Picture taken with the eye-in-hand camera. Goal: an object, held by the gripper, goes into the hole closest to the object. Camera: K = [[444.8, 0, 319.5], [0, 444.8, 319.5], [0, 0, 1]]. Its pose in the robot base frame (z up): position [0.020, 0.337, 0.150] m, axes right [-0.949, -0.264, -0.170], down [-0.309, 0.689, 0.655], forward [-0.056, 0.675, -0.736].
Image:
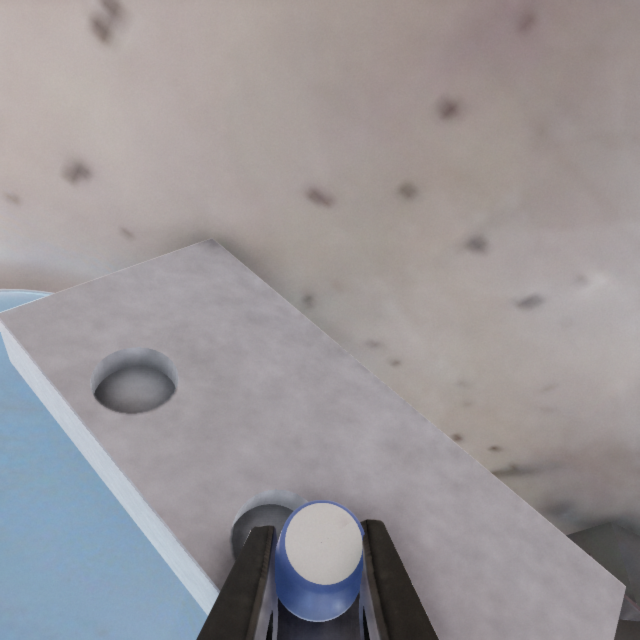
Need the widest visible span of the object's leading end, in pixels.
100

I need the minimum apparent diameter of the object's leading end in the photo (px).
91

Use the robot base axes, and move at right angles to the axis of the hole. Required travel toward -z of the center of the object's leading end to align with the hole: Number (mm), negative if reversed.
7.6

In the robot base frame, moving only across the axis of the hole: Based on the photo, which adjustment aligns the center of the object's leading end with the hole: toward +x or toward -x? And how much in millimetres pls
8.5 mm +x

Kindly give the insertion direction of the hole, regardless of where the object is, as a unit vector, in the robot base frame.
[0.00, 1.00, 0.00]

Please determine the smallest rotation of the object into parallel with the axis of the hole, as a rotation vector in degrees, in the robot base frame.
[1, 0, -10]

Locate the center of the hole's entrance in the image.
(279, 536)

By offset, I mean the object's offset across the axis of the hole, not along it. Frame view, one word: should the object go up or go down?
up

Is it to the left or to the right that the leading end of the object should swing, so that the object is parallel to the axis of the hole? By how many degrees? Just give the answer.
10 degrees left

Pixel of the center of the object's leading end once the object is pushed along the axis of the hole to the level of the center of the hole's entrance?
(306, 580)

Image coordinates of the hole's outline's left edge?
(230, 532)

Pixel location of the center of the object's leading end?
(316, 568)

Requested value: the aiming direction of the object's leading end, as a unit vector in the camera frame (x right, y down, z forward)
[-0.09, 0.72, 0.69]

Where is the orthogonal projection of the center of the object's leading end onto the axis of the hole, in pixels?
(287, 522)

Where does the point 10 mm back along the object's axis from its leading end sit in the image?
(321, 551)

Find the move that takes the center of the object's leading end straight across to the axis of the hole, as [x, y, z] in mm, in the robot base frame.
[8.5, 0.0, -7.6]
